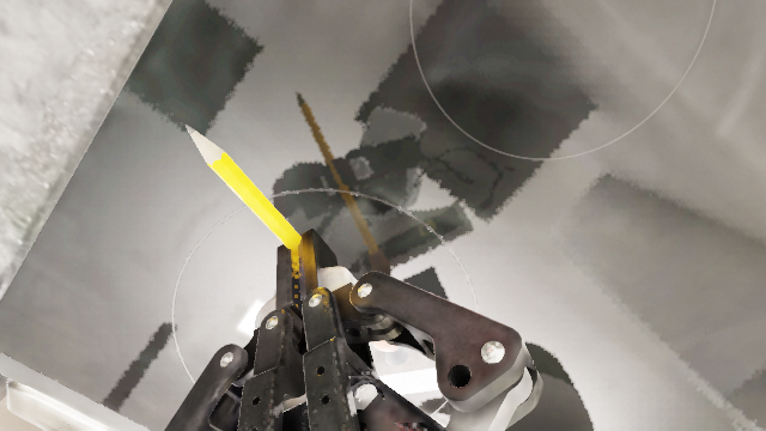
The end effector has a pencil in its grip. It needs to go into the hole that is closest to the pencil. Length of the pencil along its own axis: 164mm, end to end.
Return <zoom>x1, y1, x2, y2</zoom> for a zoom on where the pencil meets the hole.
<zoom>340, 280, 460, 400</zoom>
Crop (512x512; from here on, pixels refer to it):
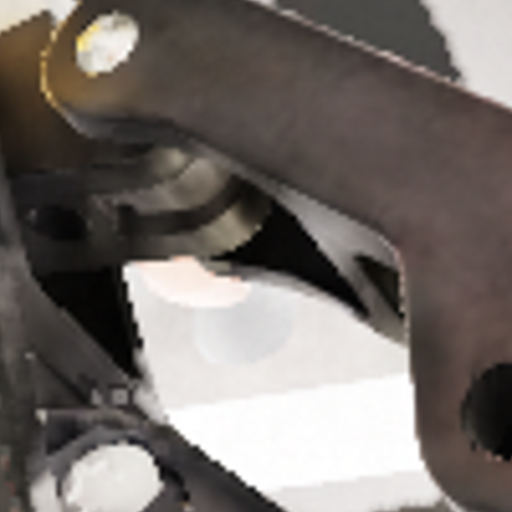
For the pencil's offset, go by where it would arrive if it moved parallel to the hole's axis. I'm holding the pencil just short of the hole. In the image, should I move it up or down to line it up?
down
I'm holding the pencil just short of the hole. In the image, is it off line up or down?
up
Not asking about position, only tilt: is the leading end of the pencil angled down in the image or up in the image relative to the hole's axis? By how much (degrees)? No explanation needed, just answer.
8° down
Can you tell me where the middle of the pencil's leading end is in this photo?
[222, 290]
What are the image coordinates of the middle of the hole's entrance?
[243, 317]
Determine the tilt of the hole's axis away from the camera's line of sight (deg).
28
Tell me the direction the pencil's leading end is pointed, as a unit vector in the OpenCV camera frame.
[0.43, 0.64, 0.64]
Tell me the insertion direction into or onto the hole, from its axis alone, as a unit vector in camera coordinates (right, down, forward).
[0.39, 0.55, 0.74]
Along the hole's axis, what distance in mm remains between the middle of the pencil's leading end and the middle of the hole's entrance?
5 mm
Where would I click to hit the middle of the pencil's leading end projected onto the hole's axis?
[229, 306]
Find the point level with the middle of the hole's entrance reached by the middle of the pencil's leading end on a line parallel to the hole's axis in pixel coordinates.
[236, 302]
